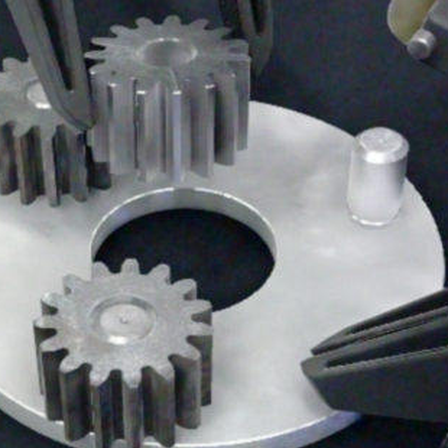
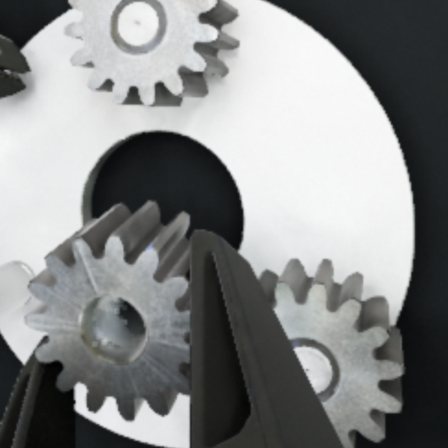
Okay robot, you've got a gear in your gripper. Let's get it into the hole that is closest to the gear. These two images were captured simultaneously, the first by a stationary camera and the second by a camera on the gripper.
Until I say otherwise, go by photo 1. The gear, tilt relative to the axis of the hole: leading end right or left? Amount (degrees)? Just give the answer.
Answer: 0°
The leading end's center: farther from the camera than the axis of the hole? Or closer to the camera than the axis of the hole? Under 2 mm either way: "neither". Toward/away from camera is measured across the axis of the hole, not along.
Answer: Farther
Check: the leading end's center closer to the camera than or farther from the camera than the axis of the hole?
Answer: Farther
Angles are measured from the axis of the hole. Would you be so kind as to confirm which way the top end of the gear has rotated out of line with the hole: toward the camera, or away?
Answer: Away
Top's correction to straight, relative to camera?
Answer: 8° toward the camera.
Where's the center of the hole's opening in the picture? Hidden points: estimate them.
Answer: (183, 248)
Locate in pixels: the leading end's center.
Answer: (167, 141)
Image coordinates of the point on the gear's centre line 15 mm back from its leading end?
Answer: (166, 91)
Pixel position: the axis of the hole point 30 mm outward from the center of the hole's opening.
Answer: (182, 162)
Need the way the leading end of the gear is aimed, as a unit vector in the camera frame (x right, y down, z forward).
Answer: [0.07, 0.80, 0.59]
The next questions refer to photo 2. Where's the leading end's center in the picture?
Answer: (149, 281)
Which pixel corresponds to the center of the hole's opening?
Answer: (158, 216)
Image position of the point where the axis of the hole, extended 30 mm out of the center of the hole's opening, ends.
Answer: (119, 235)
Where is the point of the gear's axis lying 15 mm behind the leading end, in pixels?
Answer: (129, 307)
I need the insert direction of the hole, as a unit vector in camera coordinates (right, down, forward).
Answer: [0.37, -0.02, 0.93]
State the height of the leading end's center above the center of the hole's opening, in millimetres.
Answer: 26.5
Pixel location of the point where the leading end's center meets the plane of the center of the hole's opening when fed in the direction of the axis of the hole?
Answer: (179, 258)
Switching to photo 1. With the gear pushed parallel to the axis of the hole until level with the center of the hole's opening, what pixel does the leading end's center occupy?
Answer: (168, 216)
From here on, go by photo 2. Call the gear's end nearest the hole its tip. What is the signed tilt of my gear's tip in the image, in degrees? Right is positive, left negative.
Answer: -2°
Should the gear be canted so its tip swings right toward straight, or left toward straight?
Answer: Right
